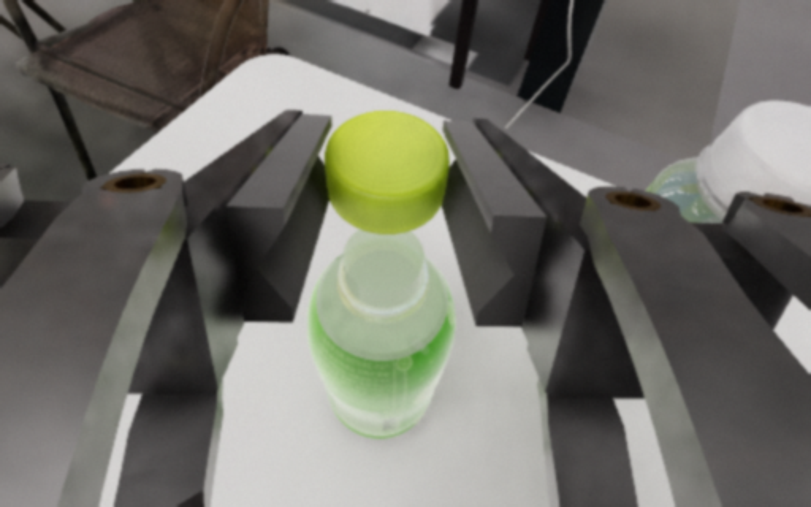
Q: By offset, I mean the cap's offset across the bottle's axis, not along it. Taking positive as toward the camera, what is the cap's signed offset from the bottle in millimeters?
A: -2.9 mm
